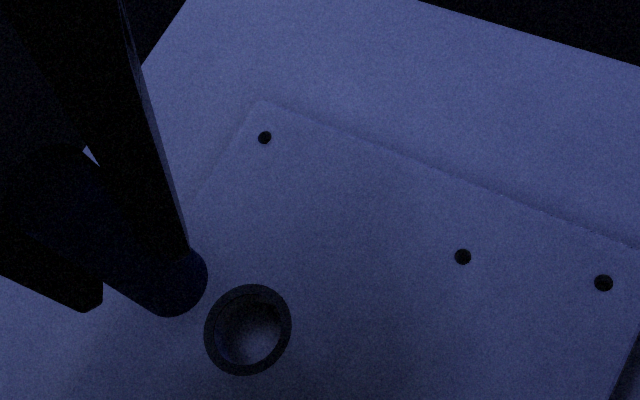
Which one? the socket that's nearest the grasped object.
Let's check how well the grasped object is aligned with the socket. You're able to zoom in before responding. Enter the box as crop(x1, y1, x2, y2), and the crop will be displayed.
crop(0, 70, 330, 400)
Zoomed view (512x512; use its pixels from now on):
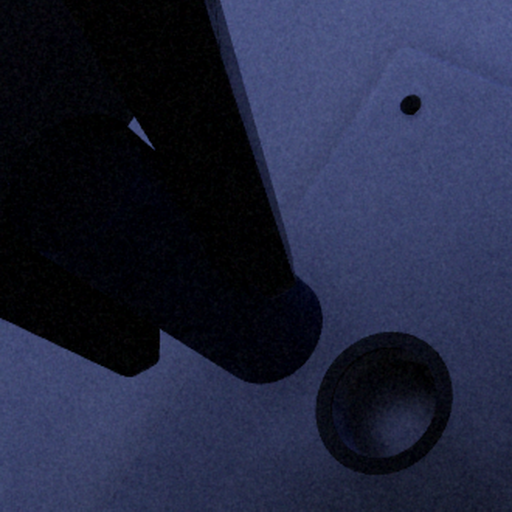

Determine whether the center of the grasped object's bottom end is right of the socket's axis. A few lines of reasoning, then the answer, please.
Leading end at (270, 329), socket at (383, 401)
Gap along the axis ≈ 19.8 mm
Pushed straight in, it lands at (326, 367)
Its miss has a component of 59.2 px left
Scale that way ≈ 6.08 px/mm
Offset = 59.2 / 6.08 = 9.7 mm
Answer: no

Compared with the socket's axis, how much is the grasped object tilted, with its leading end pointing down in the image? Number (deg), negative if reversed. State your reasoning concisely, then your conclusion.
Leading end at (270, 329)
30 mm back along its center line: (162, 248)
If it were straight, that would be at (161, 253)
The difference has a component of 4.6 px up in the image
At about 7.85 px/mm, that's 4.6 / 7.85 = 0.6 mm
Its tail end leans asin(0.6 / 30) = 1° that way, so its leading end points down in the image
Answer: 1

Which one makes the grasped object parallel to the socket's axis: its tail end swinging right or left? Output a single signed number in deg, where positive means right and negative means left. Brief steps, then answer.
Leading end at (270, 329)
30 mm back along its center line: (162, 248)
If it were straight, that would be at (161, 253)
The difference has a component of 1.3 px right
At about 7.55 px/mm, that's 1.3 / 7.55 = 0.2 mm
Its tail end leans asin(0.2 / 30) = 0° that way
Answer: 0

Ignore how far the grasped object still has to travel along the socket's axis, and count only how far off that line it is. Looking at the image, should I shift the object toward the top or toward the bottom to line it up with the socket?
Shift it toward the bottom of the image.

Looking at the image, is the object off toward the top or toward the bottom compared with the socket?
It's off toward the top of the image.

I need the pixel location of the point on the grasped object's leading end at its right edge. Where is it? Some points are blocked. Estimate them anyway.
(323, 324)

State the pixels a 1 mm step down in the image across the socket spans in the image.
6.5
